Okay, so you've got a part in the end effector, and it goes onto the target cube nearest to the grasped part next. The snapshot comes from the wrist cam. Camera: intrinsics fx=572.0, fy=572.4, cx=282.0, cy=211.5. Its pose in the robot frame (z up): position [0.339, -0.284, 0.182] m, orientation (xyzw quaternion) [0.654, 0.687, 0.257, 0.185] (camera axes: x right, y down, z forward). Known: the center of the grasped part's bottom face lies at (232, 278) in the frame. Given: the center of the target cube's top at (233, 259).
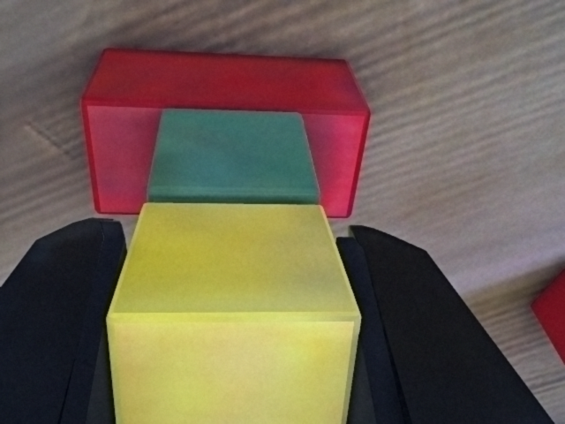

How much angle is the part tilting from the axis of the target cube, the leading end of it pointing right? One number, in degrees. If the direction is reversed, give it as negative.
0
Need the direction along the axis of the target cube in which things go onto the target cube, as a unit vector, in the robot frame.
[0.00, 0.00, -1.00]
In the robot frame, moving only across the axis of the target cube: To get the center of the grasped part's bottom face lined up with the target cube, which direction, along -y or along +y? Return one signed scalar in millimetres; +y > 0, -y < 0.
0
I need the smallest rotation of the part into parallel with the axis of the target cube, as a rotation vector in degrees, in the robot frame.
[-1, 11, 0]
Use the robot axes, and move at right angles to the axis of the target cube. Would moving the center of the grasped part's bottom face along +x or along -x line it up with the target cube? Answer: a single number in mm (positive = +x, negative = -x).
1
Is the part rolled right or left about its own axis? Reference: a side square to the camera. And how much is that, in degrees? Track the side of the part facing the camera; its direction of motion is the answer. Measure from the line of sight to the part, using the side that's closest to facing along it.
right, 1°
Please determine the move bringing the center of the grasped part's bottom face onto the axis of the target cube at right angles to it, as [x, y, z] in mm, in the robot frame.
[0.7, 0.1, 0.0]
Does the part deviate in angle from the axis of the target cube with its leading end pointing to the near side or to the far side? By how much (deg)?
far side, 11°
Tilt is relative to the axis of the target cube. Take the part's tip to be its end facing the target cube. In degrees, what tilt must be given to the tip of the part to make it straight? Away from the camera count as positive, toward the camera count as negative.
-11°
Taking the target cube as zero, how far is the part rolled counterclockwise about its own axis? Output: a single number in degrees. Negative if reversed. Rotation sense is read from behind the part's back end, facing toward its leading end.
0
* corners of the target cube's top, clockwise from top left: (144, 190), (322, 192), (305, 315), (154, 316)
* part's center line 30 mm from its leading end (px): (234, 409)
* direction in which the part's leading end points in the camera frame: [-0.08, -0.43, 0.90]
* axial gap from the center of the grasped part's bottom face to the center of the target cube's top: 6 mm
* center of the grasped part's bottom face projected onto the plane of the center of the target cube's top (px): (232, 256)
